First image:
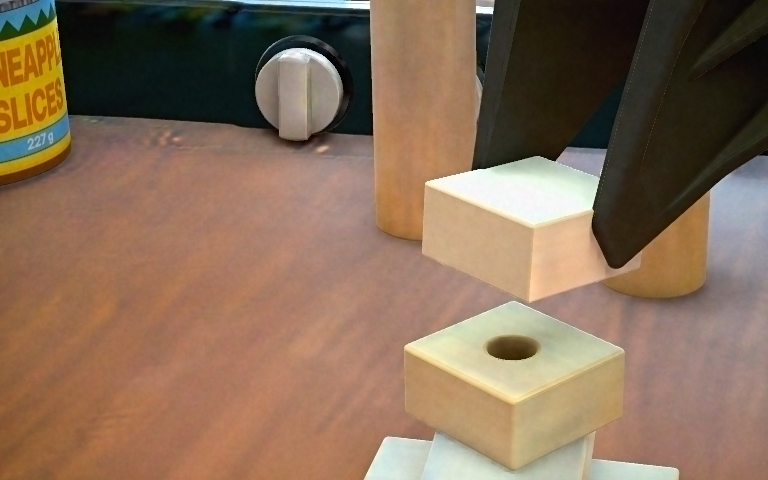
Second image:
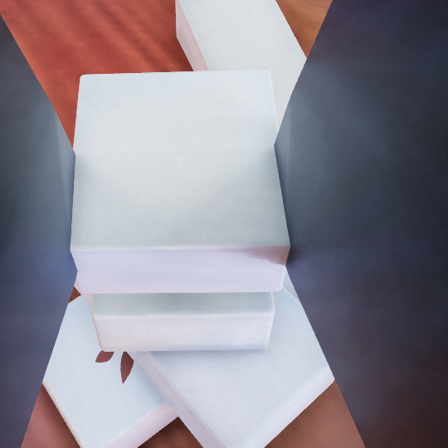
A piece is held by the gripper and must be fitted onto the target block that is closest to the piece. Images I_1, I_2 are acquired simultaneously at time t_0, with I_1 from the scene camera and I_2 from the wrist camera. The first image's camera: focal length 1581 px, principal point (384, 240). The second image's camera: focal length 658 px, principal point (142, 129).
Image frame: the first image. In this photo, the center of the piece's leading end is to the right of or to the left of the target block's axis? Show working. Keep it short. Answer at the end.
Lower end at (530, 261), target block at (514, 346)
Gap along the axis ≈ 16.5 mm
Pushed straight on, it lands at (529, 340)
Its miss has a component of 15.2 px to the right
Scale that way ≈ 5.27 px/mm
Offset = 15.2 / 5.27 = 2.9 mm
Final answer: right
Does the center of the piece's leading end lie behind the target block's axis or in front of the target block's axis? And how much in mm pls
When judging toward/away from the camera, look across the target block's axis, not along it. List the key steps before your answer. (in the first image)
The first image: lower end at (530, 261), target block at (514, 346)
The second image: lower end at (177, 203), target block at (179, 237)
Let g be the gap along the axis, d the offset away from the first image's camera, and s the offset to the right in the first image
s ≈ 2.9 mm
In the first image it looks 15.9 mm out along the axis: 0.89 g + 0.46 d = 15.9
In the second image it looks 5.2 mm out along the axis: 0.52 g - 0.61 d - 0.6 s = 5.2
Solving: g = 16.5 mm, d = 2.7 mm
Final answer: behind, 2.7 mm
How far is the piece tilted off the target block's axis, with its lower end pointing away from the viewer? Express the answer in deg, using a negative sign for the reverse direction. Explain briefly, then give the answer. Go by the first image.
If it were straight, the piece would be seen about 66° from end-on
It's seen about 69° from end-on
Its top leans 69 - 66 = 3° away from the viewer, so its lower end points toward the viewer
Final answer: -3
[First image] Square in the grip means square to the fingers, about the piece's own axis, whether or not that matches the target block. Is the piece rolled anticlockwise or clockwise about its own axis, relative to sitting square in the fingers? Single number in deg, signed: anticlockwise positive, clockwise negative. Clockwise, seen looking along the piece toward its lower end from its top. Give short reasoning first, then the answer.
Across its lower end, its midline runs from (477, 239) to (586, 286)
Square in the fingers, that would run from (476, 239) to (588, 285)
So it's rolled about 2° clockwise
Final answer: -2
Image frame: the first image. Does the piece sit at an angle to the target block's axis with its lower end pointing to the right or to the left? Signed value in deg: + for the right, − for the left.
-3
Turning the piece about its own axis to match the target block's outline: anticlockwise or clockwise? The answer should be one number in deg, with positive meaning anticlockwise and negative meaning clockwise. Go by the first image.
1
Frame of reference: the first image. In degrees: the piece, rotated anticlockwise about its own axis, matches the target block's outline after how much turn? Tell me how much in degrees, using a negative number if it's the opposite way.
1
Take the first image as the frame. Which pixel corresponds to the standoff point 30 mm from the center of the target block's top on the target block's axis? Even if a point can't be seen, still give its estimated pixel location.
(515, 200)
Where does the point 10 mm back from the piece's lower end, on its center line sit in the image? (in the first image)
(534, 211)
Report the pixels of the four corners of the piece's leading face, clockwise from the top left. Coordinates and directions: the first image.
(420, 254), (532, 224), (641, 268), (528, 304)
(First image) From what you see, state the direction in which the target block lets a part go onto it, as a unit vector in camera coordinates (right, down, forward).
[0.03, 0.92, 0.39]
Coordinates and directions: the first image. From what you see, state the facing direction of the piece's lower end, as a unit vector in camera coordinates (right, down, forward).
[-0.03, 0.94, 0.35]
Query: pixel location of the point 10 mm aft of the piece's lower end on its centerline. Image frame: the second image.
(176, 168)
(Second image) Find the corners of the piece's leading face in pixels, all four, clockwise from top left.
(91, 129), (262, 125), (281, 293), (78, 294)
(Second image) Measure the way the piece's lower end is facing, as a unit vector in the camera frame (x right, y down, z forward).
[0.06, 0.59, 0.80]
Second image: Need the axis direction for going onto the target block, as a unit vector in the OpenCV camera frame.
[0.06, 0.65, 0.76]
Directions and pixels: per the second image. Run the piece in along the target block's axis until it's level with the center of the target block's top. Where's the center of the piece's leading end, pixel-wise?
(179, 257)
